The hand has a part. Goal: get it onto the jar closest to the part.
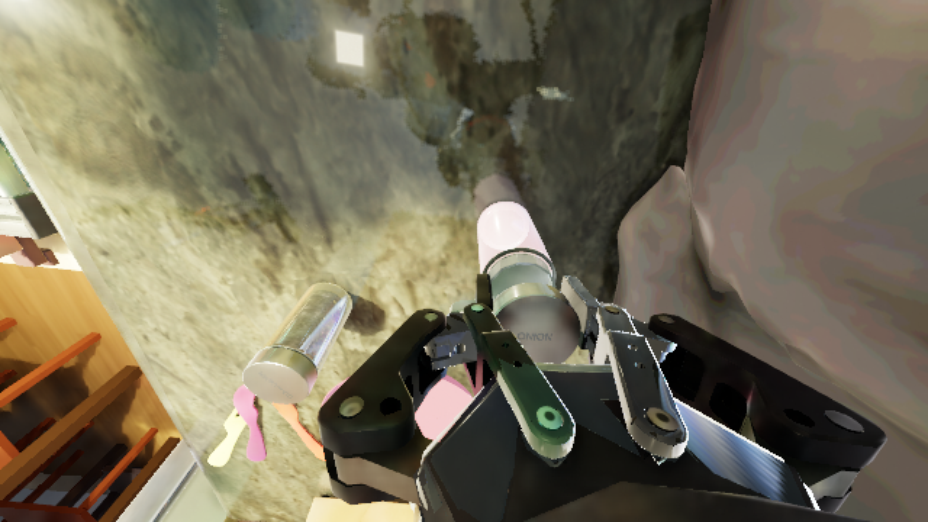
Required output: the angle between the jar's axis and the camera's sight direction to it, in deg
37.2°
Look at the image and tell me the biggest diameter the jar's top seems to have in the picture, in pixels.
69 px
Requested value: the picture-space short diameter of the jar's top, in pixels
54 px
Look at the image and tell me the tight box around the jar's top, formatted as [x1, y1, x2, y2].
[486, 262, 555, 317]
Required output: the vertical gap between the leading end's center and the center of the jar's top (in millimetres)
18.6 mm
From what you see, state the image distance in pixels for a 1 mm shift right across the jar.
1.8
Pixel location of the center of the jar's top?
(521, 291)
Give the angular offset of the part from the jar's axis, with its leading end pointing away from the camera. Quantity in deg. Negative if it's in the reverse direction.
+9.2
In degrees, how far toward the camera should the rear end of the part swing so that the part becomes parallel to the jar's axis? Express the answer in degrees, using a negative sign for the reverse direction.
-9.2
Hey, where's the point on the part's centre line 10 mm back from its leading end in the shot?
(533, 332)
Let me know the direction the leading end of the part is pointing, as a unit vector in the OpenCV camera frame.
[0.01, -0.35, 0.94]
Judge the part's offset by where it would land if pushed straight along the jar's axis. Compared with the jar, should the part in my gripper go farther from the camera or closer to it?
It should go closer to the camera.
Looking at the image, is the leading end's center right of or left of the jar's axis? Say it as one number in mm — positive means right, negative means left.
0.0
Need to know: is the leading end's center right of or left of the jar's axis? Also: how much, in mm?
0.0 mm
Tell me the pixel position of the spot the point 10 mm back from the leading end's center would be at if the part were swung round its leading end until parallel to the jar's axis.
(532, 335)
